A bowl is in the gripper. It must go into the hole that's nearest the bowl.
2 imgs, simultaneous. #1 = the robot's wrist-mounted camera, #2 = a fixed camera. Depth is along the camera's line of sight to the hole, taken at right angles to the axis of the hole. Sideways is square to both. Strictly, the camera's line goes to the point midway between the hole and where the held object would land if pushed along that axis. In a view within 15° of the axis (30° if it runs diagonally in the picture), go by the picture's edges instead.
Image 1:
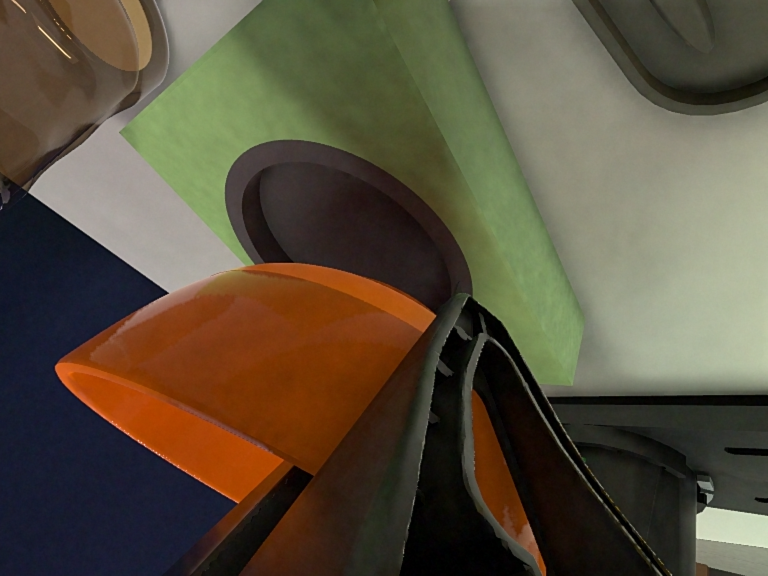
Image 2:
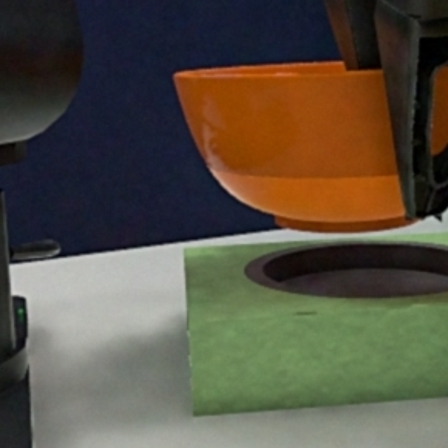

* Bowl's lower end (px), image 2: (347, 218)
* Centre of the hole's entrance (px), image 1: (341, 262)
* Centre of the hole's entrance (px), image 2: (368, 265)
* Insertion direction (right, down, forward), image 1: [0.41, -0.72, 0.56]
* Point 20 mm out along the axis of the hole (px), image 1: (313, 303)
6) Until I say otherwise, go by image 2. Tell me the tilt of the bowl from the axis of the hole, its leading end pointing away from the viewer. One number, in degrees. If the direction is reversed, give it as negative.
1
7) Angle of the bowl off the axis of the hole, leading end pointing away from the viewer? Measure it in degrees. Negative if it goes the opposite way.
1
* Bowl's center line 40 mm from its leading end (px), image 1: (315, 454)
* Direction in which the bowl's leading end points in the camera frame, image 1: [0.40, -0.72, 0.56]
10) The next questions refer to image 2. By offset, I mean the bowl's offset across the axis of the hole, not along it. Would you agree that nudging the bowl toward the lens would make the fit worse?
Yes
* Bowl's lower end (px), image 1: (378, 333)
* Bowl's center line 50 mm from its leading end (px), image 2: (343, 78)
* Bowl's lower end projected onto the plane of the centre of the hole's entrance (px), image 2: (349, 281)
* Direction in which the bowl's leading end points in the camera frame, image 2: [0.04, 0.99, 0.16]
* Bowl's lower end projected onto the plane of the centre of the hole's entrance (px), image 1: (407, 280)
